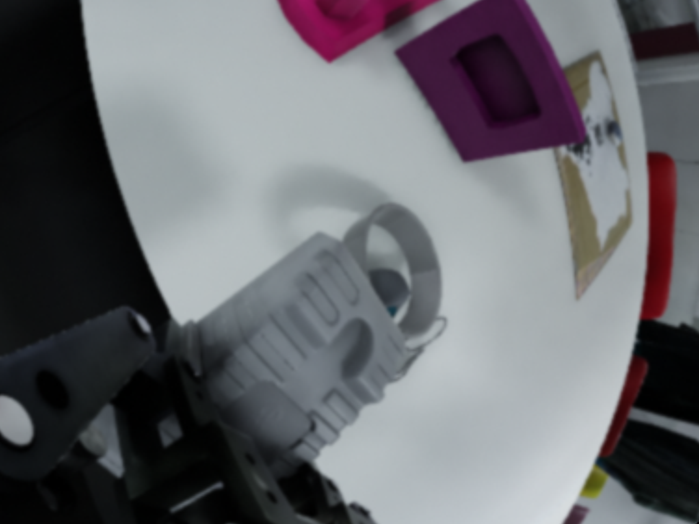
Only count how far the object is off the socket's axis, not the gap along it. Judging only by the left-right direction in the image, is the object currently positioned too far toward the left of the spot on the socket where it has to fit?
No

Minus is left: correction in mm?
-16.5 mm

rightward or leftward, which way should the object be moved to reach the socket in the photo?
leftward

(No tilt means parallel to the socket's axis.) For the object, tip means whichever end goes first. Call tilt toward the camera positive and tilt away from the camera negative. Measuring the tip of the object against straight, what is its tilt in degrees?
+4.2°

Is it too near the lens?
No

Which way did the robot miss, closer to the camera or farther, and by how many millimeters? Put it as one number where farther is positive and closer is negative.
+7.7 mm

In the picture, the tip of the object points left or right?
right

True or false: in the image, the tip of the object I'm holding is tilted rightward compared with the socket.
True

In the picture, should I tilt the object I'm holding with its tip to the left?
Yes
